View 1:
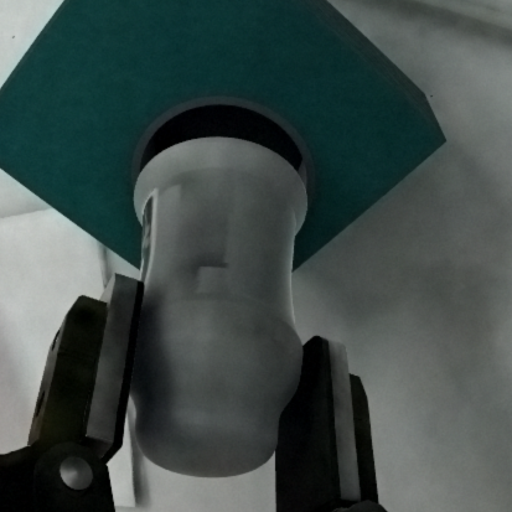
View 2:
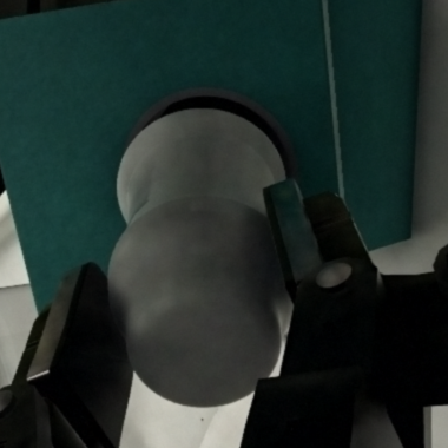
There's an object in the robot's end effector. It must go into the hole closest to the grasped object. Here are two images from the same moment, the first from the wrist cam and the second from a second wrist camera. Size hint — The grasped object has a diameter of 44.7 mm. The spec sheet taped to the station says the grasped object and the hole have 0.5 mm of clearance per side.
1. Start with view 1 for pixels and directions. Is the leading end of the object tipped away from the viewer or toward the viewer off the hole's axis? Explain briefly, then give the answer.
Leading end at (220, 201)
50 mm back along its center line: (210, 370)
If it were straight, that would be at (199, 333)
The difference has a component of 39.4 px away from the viewer
At about 3.41 px/mm, that's 39.4 / 3.41 = 11.6 mm
Its back end leans asin(11.6 / 50) = 13° that way, so its leading end points toward the viewer
Answer: toward
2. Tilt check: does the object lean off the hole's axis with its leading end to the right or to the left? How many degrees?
left, 4°
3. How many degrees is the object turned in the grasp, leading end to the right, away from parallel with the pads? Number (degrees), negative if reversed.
0
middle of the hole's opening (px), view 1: (222, 181)
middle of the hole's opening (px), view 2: (208, 177)
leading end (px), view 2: (201, 187)
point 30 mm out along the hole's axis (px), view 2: (184, 213)
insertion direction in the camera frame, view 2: [0.20, -0.35, 0.91]
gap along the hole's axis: 10.2 mm
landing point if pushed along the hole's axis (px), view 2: (208, 176)
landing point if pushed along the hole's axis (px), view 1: (223, 181)
